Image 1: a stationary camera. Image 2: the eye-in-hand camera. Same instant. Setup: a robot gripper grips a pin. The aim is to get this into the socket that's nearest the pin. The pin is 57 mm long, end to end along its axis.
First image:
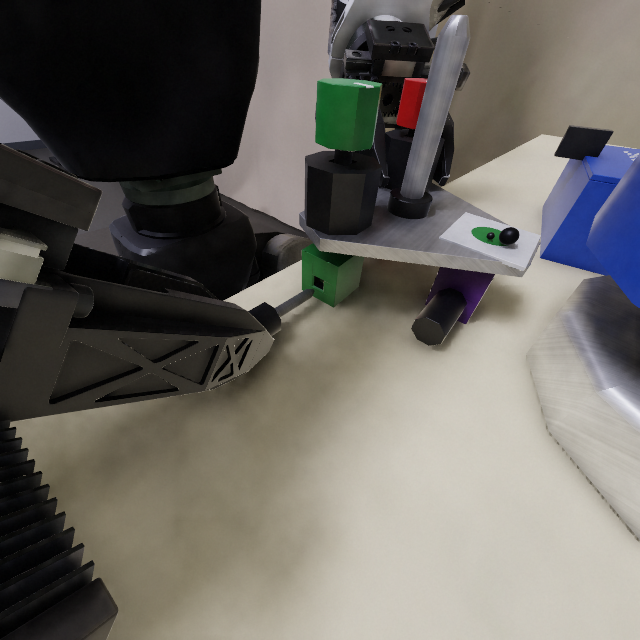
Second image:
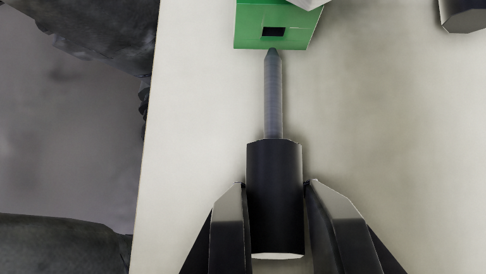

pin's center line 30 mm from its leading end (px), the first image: [269, 317]
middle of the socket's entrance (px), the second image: [273, 33]
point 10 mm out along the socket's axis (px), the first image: [305, 292]
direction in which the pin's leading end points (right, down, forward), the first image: [0.63, -0.46, 0.62]
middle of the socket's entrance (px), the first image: [318, 283]
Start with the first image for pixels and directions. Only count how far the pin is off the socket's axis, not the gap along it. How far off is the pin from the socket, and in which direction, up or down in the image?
1.5 mm down
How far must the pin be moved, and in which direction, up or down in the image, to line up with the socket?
1.5 mm up
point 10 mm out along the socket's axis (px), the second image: [273, 66]
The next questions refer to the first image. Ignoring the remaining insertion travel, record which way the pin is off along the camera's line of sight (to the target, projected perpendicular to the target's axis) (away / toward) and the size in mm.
Away, 2.1 mm
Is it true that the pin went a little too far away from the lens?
Yes
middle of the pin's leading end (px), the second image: [272, 48]
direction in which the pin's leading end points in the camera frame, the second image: [0.01, -0.94, 0.34]
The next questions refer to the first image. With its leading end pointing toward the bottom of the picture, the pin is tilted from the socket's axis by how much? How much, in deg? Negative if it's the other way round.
3
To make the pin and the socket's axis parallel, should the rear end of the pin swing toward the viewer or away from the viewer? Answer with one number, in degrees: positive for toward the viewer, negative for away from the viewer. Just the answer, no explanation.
-3
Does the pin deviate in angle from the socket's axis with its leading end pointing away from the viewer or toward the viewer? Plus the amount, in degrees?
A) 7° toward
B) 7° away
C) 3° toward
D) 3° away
D
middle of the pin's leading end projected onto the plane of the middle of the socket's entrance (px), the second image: [272, 37]
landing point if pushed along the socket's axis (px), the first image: [317, 287]
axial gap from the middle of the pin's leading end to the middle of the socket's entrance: 3.4 mm
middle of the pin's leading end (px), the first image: [313, 290]
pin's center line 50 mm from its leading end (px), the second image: [273, 227]
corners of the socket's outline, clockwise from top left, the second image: [263, 27], [285, 27], [283, 38], [261, 38]
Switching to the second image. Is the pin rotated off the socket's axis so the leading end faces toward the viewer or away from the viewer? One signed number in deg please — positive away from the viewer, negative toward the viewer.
4
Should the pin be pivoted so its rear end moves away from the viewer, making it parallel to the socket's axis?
yes
